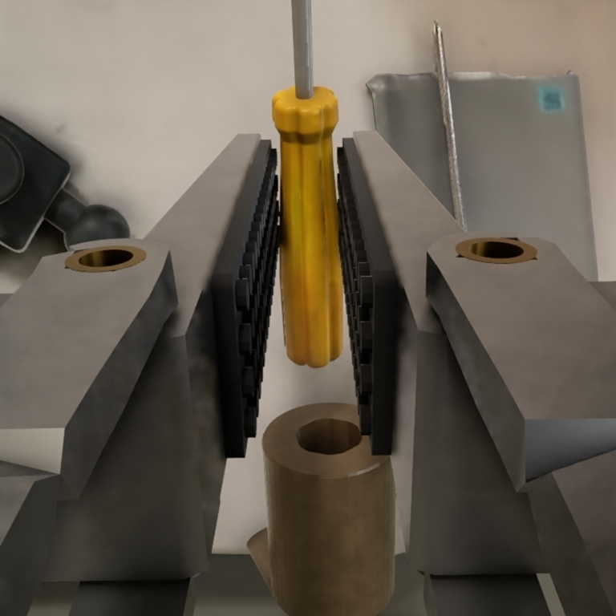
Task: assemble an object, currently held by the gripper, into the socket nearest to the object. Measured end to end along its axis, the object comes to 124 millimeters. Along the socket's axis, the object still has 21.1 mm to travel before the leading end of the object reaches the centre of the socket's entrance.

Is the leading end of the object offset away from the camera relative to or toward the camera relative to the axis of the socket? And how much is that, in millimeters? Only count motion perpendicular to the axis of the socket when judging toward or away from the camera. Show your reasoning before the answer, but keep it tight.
Leading end at (313, 353), socket at (328, 435)
Gap along the axis ≈ 21.1 mm
Pushed straight in, it lands at (316, 436)
Its miss has a component of 0.5 px toward the camera
Scale that way ≈ 2.41 px/mm
Offset = 0.5 / 2.41 = 0.2 mm
Final answer: 0.2 mm toward

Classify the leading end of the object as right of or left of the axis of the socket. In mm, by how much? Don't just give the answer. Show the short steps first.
Leading end at (313, 353), socket at (328, 435)
Gap along the axis ≈ 21.1 mm
Pushed straight in, it lands at (316, 436)
Its miss has a component of 12.3 px left
Scale that way ≈ 4.39 px/mm
Offset = 12.3 / 4.39 = 2.8 mm
Final answer: 2.8 mm left

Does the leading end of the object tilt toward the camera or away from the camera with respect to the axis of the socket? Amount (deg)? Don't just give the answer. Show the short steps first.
If it were straight, the object would be seen about 64° from end-on
It's seen about 47° from end-on
Its back end leans 64 - 47 = 17° toward the camera, so its leading end points away from the camera
Final answer: 17° away
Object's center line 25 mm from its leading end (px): (310, 259)
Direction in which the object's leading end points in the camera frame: [0.03, 0.77, 0.64]
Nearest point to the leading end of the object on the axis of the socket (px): (326, 352)
